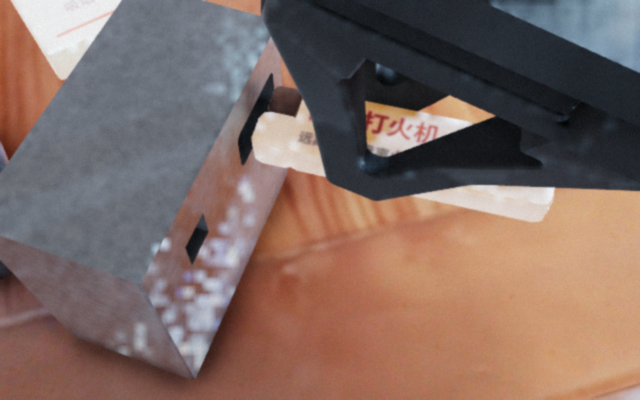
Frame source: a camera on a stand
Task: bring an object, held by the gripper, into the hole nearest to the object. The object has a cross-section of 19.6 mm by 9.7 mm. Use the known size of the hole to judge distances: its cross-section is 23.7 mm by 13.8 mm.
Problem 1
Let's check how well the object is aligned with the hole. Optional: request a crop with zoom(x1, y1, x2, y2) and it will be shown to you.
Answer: zoom(170, 0, 440, 270)
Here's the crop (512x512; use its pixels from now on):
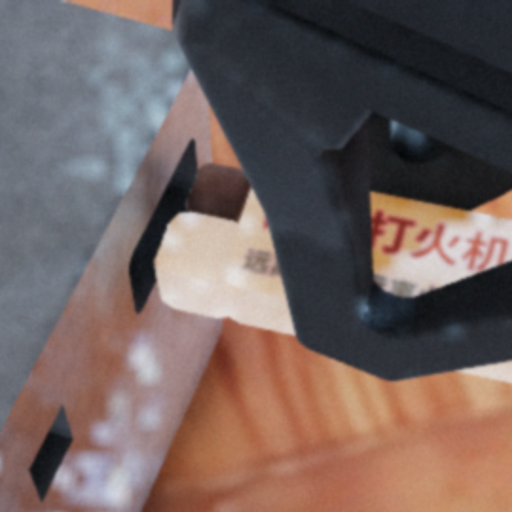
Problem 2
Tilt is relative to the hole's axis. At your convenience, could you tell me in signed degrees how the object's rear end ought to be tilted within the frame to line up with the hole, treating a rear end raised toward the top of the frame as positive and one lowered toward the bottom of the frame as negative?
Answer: -4.5°
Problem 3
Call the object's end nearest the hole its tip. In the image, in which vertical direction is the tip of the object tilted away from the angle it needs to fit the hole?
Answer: Down
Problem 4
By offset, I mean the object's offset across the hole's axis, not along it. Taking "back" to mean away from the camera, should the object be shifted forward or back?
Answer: back
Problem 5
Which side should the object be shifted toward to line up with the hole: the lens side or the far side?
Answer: the far side
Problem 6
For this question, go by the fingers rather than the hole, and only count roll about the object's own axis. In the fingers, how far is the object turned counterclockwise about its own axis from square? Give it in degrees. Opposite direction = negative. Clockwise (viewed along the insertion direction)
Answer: 1.4
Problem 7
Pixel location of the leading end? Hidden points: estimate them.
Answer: (174, 230)
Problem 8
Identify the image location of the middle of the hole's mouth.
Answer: (165, 226)
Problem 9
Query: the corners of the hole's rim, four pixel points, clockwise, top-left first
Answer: (194, 131), (199, 193), (137, 320), (127, 263)
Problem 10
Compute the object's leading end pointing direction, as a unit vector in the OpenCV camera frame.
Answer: [-0.96, -0.22, 0.16]
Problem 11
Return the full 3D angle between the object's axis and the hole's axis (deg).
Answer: 4.6
